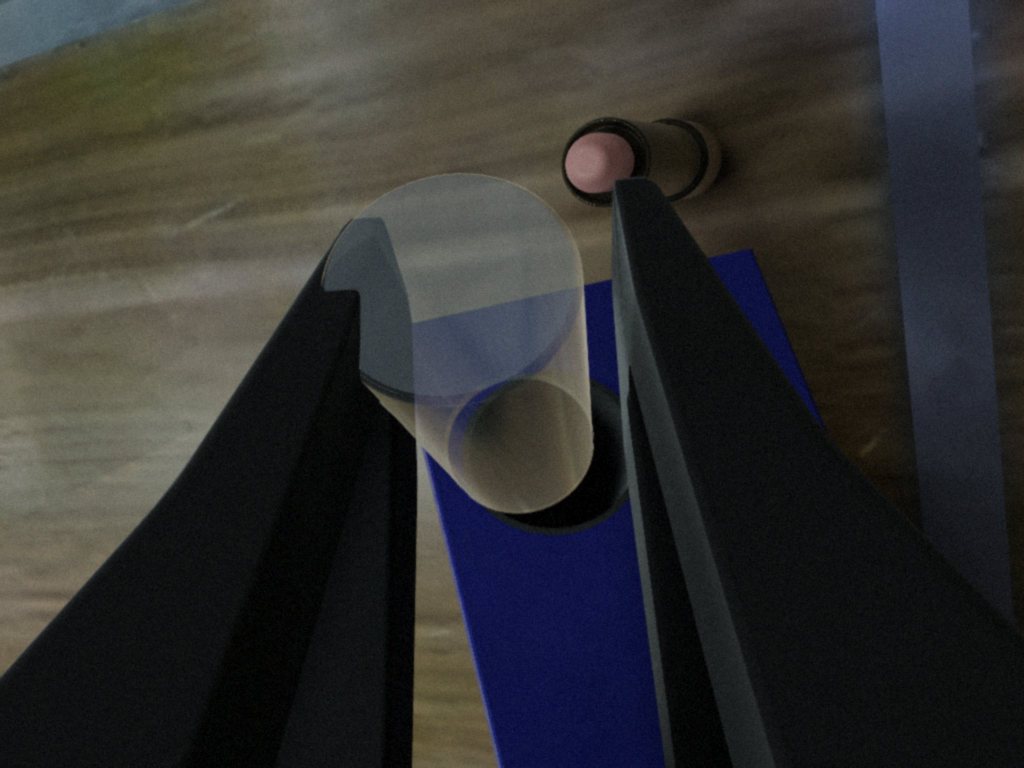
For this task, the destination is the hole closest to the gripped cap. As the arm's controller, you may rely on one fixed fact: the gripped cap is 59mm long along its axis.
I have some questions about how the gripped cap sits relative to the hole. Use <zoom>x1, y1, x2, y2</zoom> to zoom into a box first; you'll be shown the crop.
<zoom>120, 20, 740, 640</zoom>
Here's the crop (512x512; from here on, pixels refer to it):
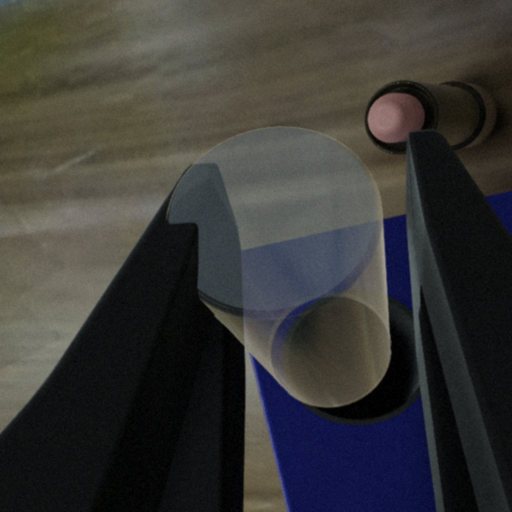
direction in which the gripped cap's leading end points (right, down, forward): [0.09, 0.27, 0.96]
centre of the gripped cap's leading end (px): (330,350)
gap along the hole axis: 9.3 mm
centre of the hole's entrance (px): (357,355)

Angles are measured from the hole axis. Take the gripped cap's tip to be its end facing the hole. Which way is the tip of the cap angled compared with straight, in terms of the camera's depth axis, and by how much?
Away from the camera, 7°

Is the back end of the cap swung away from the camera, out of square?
No

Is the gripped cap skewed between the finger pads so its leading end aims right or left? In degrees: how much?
0°
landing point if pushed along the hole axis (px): (328,366)

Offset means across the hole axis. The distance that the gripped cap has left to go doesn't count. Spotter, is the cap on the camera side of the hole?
Yes

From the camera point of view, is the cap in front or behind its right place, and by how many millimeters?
In front, 3.1 mm
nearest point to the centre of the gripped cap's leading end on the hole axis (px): (362,339)

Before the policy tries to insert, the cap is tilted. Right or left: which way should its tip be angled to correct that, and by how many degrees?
Left, 6 degrees
